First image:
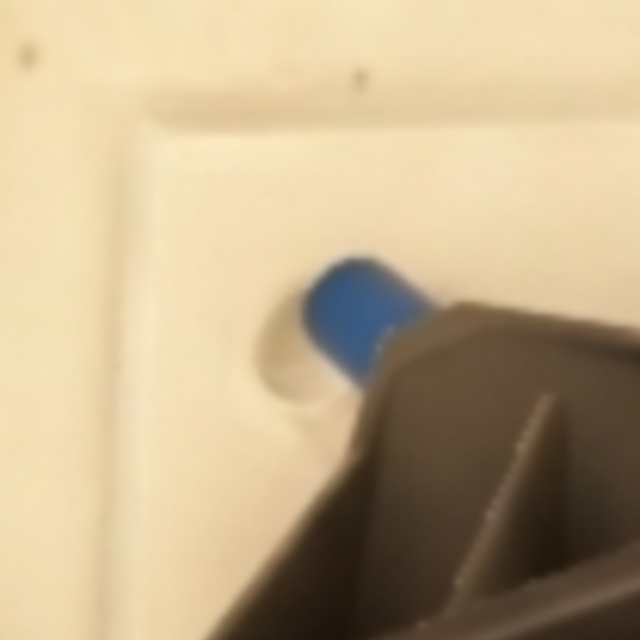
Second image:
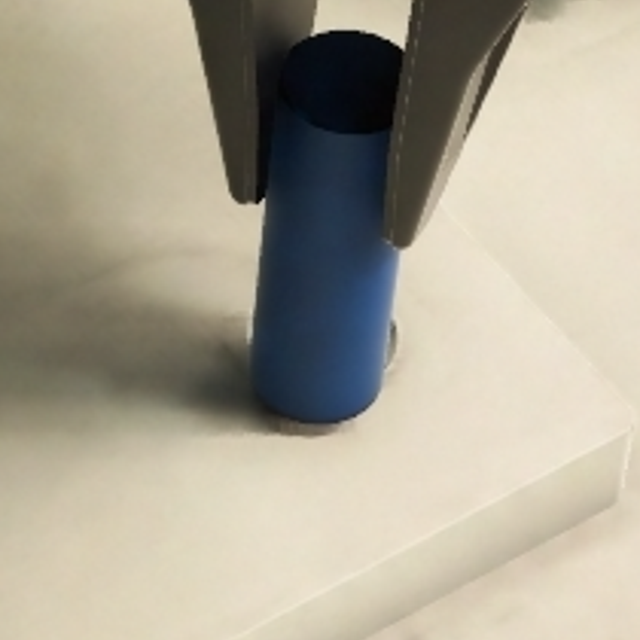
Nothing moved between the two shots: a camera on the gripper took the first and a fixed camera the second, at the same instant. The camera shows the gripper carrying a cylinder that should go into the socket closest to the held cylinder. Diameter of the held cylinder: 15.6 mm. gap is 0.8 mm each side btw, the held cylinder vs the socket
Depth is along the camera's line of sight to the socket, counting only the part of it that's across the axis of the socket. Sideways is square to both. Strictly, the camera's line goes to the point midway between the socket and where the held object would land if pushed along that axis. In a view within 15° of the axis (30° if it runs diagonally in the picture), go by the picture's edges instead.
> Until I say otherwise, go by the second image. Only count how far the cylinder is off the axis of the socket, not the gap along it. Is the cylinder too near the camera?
Yes
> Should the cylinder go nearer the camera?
No
